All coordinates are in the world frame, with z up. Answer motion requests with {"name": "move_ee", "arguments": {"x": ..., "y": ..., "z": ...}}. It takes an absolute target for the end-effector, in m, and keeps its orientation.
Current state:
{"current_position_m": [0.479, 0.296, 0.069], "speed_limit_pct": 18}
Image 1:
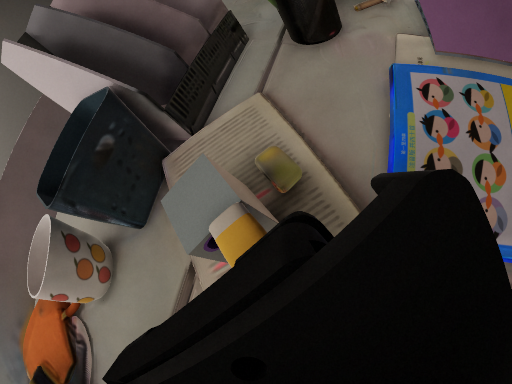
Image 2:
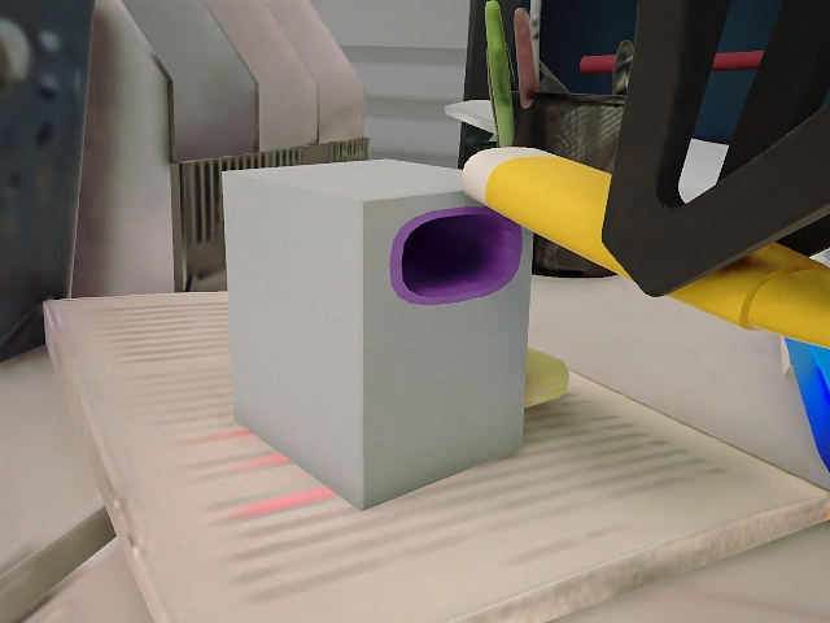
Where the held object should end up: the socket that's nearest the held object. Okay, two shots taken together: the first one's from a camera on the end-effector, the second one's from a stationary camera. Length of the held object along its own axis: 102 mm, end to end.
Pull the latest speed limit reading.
18%
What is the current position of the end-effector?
[0.479, 0.296, 0.069]
